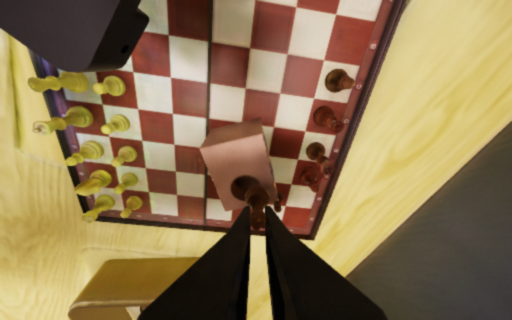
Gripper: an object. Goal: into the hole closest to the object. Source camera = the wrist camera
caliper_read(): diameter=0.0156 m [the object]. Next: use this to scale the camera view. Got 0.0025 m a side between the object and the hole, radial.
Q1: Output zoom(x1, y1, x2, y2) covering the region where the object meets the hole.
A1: zoom(200, 140, 310, 250)
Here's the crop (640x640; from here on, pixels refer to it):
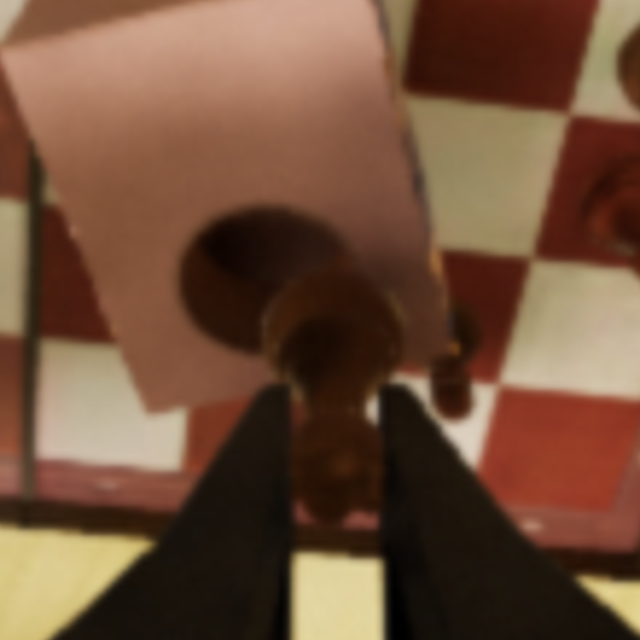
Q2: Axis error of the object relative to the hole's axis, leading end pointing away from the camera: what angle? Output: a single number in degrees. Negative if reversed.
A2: +0.9
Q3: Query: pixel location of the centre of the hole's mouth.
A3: [267, 284]
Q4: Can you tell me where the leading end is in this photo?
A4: [333, 326]
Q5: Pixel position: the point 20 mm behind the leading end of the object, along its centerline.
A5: [336, 453]
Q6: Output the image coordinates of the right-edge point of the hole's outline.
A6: [355, 285]
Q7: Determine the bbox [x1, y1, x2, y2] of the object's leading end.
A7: [263, 266, 403, 382]
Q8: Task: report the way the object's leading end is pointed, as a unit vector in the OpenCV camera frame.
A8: [-0.01, -0.43, 0.90]
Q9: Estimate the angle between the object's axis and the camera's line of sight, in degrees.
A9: 36.2 deg
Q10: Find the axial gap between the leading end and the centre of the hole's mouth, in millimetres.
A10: 8.4 mm
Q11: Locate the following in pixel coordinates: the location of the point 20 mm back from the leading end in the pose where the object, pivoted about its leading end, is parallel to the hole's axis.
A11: [337, 456]
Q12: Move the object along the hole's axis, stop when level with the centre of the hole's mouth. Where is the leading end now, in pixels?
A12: [332, 281]
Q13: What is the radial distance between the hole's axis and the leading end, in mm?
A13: 7.6 mm
